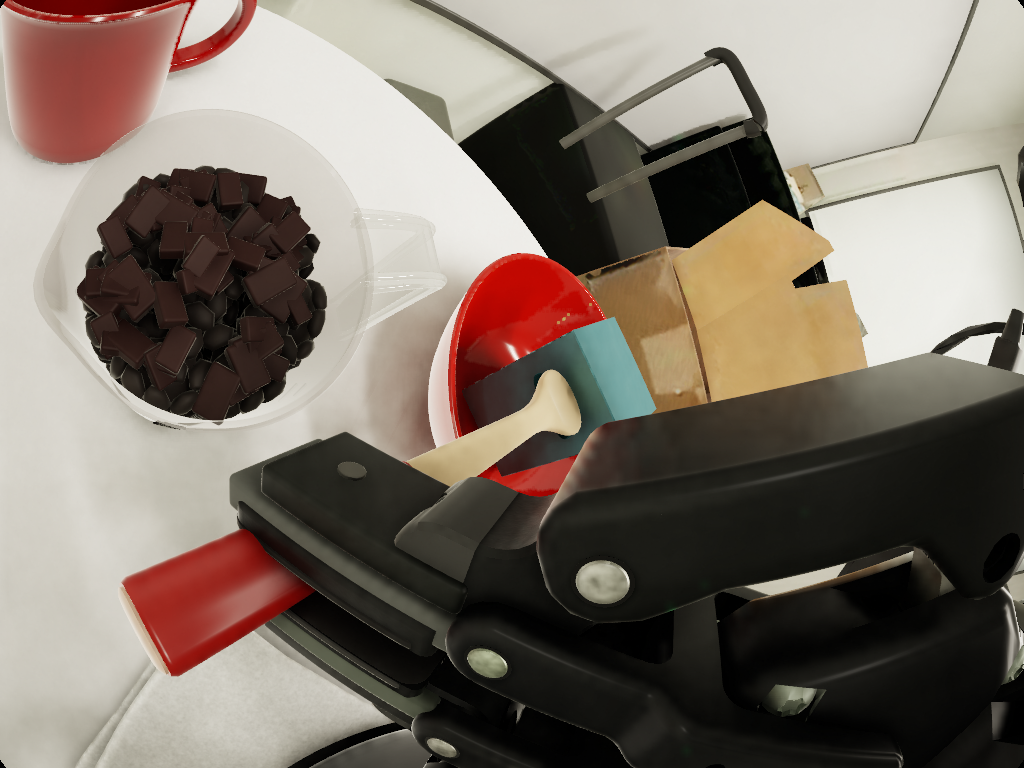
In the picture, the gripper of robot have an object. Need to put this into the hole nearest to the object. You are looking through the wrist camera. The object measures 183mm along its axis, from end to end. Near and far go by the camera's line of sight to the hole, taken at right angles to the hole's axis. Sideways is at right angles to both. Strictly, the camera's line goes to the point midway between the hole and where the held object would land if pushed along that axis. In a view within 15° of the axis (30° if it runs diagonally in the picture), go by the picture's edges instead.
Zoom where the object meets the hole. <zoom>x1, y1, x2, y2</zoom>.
<zoom>340, 230, 620, 510</zoom>
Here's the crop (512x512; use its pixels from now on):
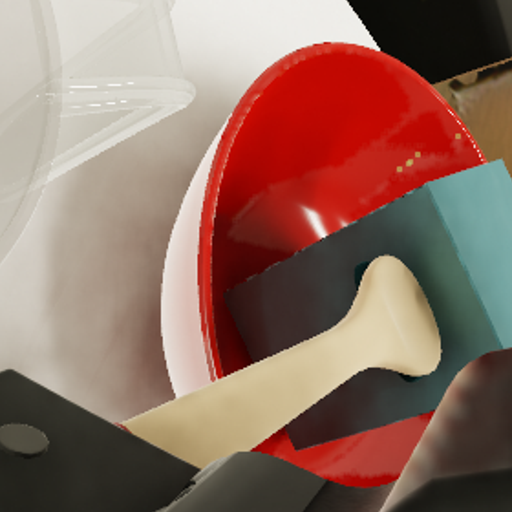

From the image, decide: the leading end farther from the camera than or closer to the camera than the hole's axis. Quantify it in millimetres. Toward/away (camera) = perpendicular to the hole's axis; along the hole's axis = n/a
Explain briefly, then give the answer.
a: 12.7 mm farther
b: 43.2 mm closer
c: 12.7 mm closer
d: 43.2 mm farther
Leading end at (423,303), hole at (388,322)
Gap along the axis ≈ 0.4 mm
Pushed straight in, it lands at (424,303)
Its miss has a component of 40.4 px closer to the camera
Scale that way ≈ 3.19 px/mm
Offset = 40.4 / 3.19 = 12.7 mm
Answer: c

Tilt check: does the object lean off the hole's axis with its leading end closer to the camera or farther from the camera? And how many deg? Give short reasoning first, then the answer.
Leading end at (423,303)
50 mm back along its center line: (347,348)
If it were straight, that would be at (302,372)
The difference has a component of 45.9 px closer to the camera
At about 3.75 px/mm, that's 45.9 / 3.75 = 12.2 mm
Its tail end leans asin(12.2 / 50) = 14° that way, so its leading end points farther from the camera
Answer: 14 degrees farther
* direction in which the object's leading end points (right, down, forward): [0.42, -0.15, 0.90]
